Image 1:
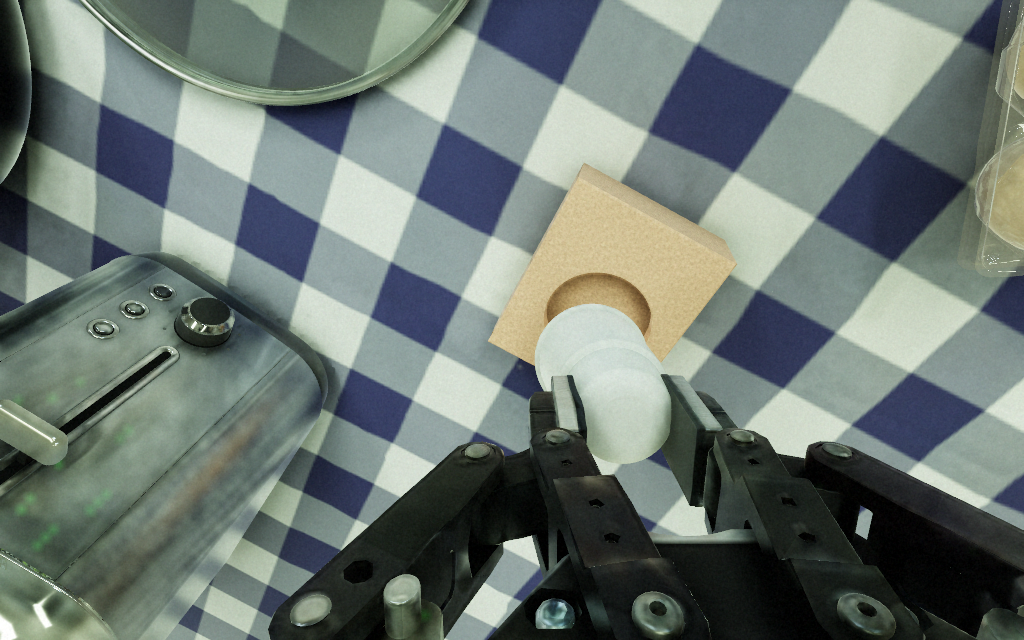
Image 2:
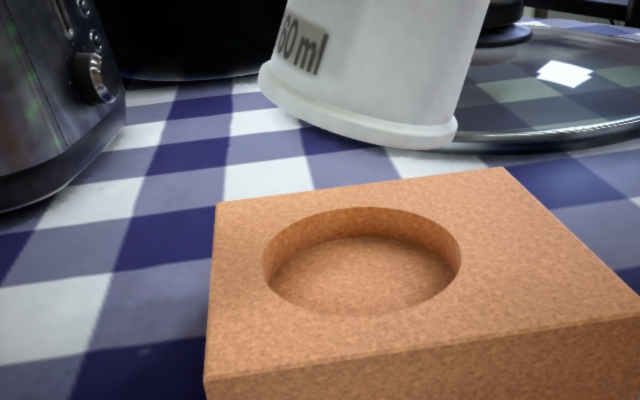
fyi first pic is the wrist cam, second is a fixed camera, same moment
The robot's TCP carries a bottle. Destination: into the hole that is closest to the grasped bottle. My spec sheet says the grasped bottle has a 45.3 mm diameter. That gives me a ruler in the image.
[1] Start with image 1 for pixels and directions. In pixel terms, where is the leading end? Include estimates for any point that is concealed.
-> (590, 358)
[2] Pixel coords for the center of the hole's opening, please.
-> (596, 322)
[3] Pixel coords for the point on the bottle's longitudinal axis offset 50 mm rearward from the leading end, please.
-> (612, 397)
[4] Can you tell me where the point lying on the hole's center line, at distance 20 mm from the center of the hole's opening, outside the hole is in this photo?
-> (594, 342)
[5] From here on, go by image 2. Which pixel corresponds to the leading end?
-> (355, 107)
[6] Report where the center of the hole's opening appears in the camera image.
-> (359, 253)
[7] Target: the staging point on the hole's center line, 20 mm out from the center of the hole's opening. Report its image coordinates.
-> (355, 181)
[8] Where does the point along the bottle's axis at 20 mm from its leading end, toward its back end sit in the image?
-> (382, 18)
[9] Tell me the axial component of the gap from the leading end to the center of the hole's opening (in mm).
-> 37.3 mm
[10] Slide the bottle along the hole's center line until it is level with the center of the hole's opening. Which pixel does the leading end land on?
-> (363, 249)
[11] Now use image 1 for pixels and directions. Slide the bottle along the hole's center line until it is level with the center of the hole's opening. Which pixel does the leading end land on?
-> (595, 318)
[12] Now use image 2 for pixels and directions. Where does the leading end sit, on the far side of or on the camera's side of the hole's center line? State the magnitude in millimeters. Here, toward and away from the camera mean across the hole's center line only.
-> far side, 1.9 mm
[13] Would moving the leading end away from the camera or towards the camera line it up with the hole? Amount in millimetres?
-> towards, 1.9 mm
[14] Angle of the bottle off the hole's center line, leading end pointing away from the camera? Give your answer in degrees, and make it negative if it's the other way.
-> -1.4
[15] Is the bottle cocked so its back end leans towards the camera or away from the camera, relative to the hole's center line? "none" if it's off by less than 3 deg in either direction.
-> none
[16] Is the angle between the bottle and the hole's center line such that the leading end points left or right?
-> left
